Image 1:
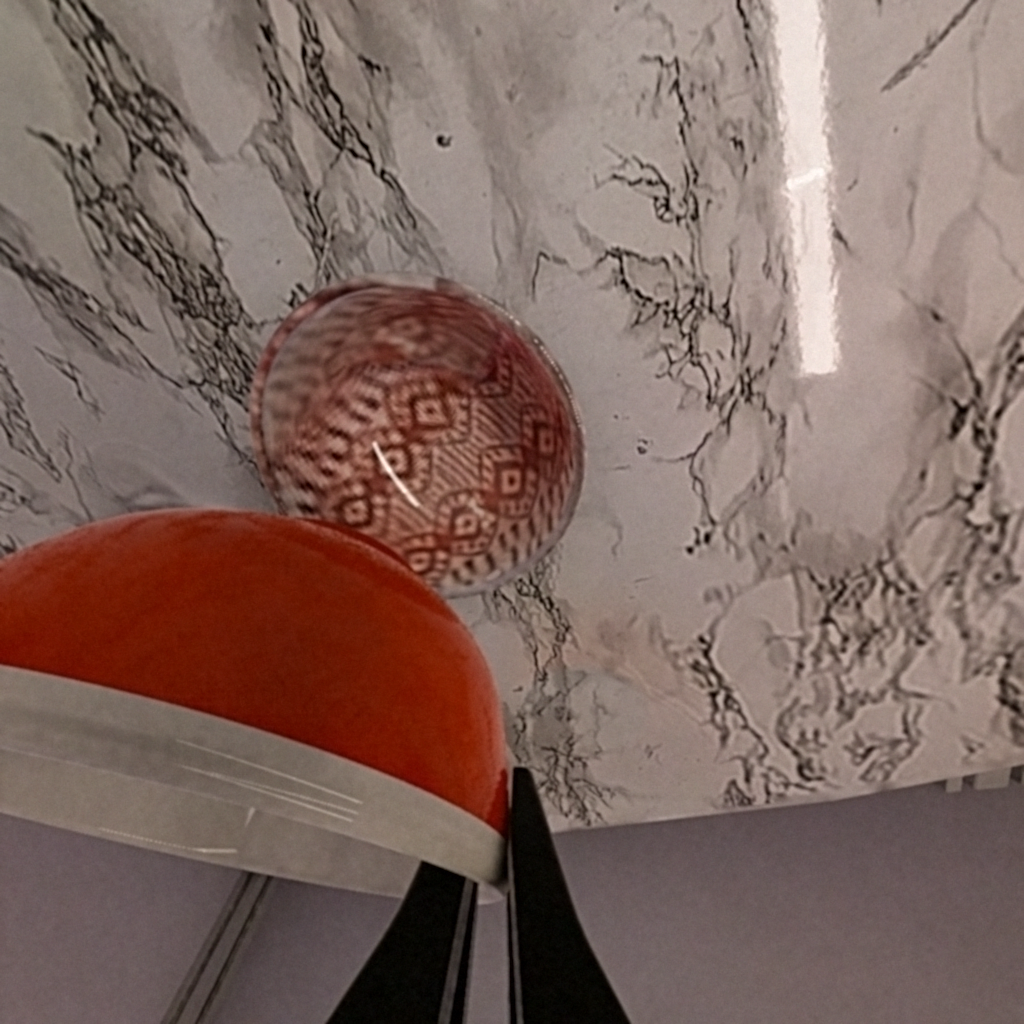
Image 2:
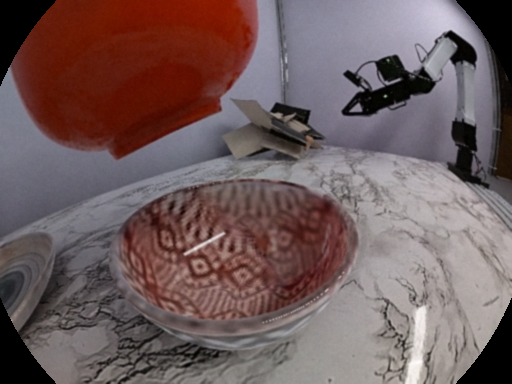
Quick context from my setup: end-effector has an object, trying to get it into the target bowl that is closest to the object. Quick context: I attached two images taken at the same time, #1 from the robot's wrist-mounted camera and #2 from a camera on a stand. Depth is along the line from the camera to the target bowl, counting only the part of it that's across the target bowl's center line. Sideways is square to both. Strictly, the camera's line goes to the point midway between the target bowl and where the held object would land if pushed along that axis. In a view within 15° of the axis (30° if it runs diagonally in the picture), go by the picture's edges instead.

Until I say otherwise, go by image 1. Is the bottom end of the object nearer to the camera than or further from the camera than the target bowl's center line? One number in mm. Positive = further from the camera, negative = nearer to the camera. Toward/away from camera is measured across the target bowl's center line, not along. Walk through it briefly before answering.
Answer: Image 1: leading end at (339,582), target bowl at (415,466)
Image 2: leading end at (168,134), target bowl at (229,214)
Let g be the gap along the axis, d the offset away from image 1's camera, and s the offset to the right in image 1
s ≈ 3.6 mm
In image 1 it looks 40.3 mm out along the axis: 0.46 g + 0.89 d - 0.02 s = 40.3
In image 2 it looks 38.3 mm out along the axis: 0.89 g + 0.14 d - 0.43 s = 38.3
Solving: g = 41.0 mm, d = 24.2 mm
Answer: 24.2
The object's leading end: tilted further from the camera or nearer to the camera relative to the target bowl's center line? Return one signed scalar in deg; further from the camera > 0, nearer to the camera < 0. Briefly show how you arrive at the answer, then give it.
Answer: If it were straight, the object would be seen about 45° from end-on
It's seen about 60° from end-on
Its rear end leans 60 - 45 = 15° further from the camera, so its leading end points nearer to the camera
Answer: -15
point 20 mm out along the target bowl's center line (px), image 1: (396,488)
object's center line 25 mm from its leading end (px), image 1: (295,662)
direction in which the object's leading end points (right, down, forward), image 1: [0.13, -0.68, 0.72]
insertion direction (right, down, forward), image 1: [0.08, -0.45, 0.89]
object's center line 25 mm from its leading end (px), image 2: (149,85)
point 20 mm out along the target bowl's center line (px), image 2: (224,174)
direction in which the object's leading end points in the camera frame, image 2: [0.31, 0.85, 0.43]
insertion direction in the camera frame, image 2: [0.05, 0.93, 0.36]
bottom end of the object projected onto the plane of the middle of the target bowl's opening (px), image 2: (181,215)
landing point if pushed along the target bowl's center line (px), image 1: (387,517)
